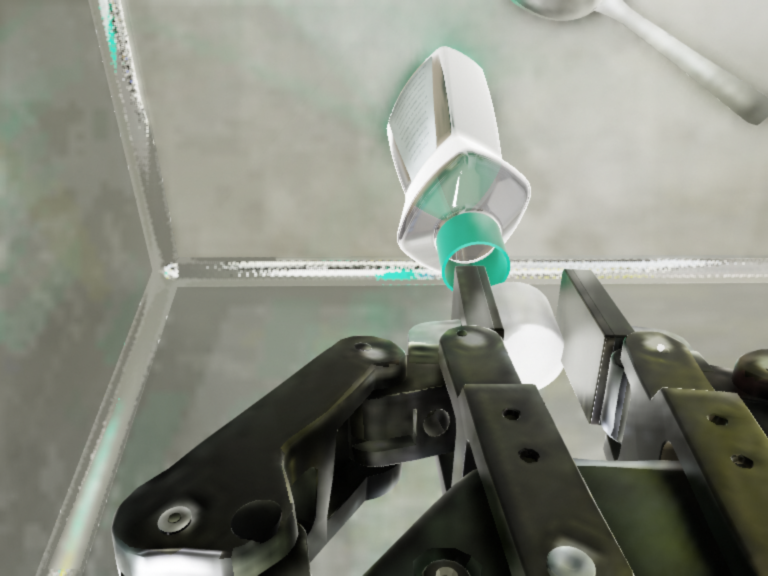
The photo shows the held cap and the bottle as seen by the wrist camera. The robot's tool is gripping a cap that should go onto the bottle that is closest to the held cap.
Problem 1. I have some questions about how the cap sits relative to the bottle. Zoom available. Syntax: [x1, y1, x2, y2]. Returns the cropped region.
[360, 190, 560, 390]
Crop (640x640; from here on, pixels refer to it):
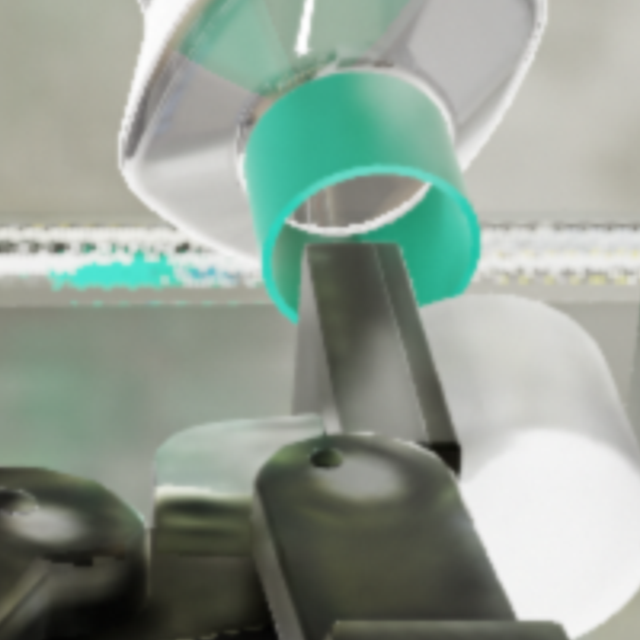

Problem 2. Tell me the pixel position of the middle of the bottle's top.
(371, 256)

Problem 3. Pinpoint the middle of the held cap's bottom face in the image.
(470, 409)

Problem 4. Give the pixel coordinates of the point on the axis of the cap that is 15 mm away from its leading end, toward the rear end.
(505, 522)

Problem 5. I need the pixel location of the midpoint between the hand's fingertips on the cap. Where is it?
(501, 382)

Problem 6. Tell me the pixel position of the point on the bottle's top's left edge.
(263, 284)

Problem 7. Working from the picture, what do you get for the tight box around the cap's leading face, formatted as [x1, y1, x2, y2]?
[332, 292, 610, 519]

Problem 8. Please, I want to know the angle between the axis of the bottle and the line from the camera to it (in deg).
38 degrees

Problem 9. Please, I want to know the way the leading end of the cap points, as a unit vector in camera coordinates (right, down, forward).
[-0.03, -0.55, 0.83]

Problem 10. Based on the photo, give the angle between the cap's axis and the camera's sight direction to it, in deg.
38 degrees

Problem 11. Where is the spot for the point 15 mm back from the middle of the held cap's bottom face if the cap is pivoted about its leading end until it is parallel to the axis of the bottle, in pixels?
(506, 536)

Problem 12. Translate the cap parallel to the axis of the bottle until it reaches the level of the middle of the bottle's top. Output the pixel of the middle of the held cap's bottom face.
(427, 256)

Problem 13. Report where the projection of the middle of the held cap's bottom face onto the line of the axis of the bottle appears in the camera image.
(409, 409)

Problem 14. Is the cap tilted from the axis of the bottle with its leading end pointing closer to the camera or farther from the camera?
farther

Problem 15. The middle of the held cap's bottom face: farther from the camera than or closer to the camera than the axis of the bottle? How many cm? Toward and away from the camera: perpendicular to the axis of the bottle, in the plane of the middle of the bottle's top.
farther, 0.18 cm

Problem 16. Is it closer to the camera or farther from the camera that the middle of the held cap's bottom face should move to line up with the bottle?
closer
